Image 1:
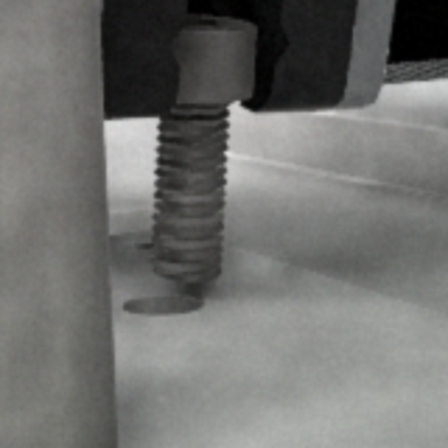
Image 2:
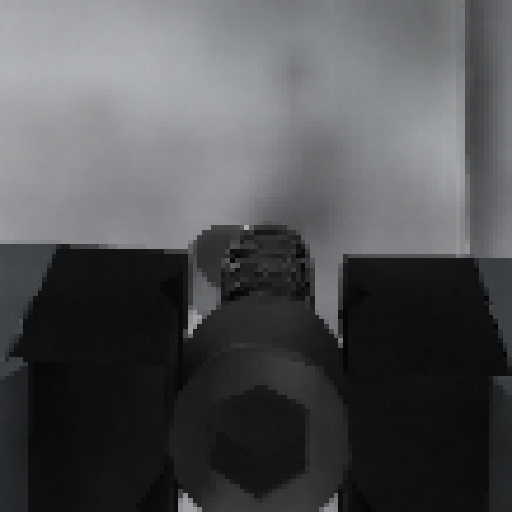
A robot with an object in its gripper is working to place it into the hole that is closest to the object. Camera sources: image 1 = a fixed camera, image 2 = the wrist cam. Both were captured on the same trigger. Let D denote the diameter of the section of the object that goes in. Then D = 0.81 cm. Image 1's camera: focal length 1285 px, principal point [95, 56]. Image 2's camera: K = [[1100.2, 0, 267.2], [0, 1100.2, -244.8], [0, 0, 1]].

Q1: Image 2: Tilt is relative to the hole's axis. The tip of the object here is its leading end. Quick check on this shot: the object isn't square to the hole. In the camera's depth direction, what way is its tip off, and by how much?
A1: Toward the camera, 6°
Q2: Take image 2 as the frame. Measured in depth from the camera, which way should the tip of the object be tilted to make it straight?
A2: Away from the camera
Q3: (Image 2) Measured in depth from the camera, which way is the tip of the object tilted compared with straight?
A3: Toward the camera
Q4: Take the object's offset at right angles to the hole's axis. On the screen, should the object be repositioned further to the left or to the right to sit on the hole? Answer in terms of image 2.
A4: It should be repositioned further to the left.
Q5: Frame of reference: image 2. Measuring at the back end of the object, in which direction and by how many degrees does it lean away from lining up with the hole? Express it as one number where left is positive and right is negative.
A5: -4°
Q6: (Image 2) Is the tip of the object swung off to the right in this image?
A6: No.
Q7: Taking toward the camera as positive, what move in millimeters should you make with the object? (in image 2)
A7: -2.6 mm
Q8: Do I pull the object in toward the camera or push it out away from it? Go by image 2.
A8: Push it out away from the camera, 2.6 mm.
